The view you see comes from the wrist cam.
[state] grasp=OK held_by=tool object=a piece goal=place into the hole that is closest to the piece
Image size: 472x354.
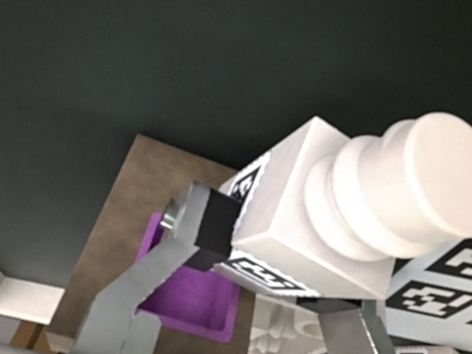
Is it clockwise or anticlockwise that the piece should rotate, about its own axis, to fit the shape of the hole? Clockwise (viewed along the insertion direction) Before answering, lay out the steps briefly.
Across its leading end, its midline runs from (223, 276) to (254, 204)
Matched to the hole, that would run from (228, 278) to (250, 201)
So it's rolled about 8° clockwise
Final answer: anticlockwise
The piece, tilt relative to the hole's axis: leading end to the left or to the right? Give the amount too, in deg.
left, 3°
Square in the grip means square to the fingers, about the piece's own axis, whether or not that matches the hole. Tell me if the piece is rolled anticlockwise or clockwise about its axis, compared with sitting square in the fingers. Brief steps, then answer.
Across its leading end, its midline runs from (223, 276) to (254, 204)
Square in the fingers, that would run from (227, 278) to (250, 202)
So it's rolled about 7° clockwise
Final answer: clockwise
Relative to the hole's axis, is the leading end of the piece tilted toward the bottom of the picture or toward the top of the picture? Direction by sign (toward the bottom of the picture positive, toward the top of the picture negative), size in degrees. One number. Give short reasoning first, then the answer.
Leading end at (239, 238)
50 mm back along its center line: (317, 214)
If it were straight, that would be at (306, 160)
The difference has a component of 48.5 px toward the bottom of the picture
At about 3.32 px/mm, that's 48.5 / 3.32 = 14.6 mm
Its tail end leans asin(14.6 / 50) = 17° that way, so its leading end points toward the top of the picture
Final answer: -17
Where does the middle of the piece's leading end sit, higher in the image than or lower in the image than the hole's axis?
higher
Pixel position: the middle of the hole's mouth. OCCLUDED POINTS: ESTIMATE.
(189, 273)
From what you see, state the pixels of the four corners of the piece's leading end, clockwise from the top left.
(221, 184), (286, 222), (258, 294), (186, 257)
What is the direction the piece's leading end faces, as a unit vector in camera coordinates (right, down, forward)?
[-0.37, 0.24, 0.90]
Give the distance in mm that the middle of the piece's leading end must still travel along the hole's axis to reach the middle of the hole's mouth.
8.3 mm
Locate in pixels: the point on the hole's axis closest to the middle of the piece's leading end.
(195, 265)
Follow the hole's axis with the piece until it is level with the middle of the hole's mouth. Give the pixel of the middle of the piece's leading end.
(232, 247)
